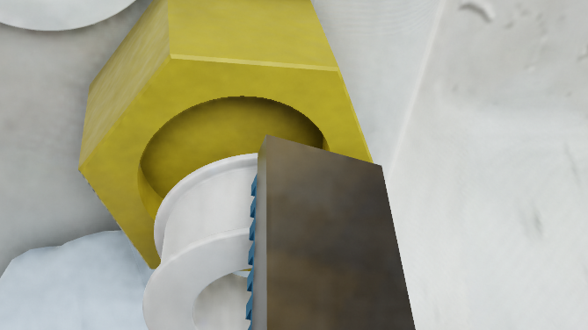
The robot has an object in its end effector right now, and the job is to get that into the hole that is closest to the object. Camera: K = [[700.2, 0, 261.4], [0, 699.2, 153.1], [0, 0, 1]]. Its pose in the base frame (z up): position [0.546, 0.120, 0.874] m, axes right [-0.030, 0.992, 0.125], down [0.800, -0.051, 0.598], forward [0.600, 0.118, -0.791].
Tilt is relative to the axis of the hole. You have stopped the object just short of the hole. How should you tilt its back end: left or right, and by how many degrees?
Right, 8°
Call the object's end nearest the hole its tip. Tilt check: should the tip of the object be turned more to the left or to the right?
left
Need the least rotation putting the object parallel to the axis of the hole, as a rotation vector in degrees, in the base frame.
[-7, -5, 0]
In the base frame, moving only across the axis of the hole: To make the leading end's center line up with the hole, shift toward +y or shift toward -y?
-y
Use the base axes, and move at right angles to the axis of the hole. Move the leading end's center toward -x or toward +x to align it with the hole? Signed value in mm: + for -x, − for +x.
-6.2
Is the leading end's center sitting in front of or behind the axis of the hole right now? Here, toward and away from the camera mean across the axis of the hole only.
in front
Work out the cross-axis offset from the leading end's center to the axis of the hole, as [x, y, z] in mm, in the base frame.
[6.2, -2.9, 0.0]
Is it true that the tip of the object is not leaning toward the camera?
No
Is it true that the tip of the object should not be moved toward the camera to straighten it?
Yes
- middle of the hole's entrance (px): (236, 178)
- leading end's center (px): (268, 236)
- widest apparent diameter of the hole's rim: 196 px
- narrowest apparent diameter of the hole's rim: 151 px
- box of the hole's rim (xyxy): [137, 96, 332, 248]
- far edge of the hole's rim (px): (248, 247)
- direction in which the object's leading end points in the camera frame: [0.00, -0.66, 0.75]
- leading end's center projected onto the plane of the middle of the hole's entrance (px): (252, 152)
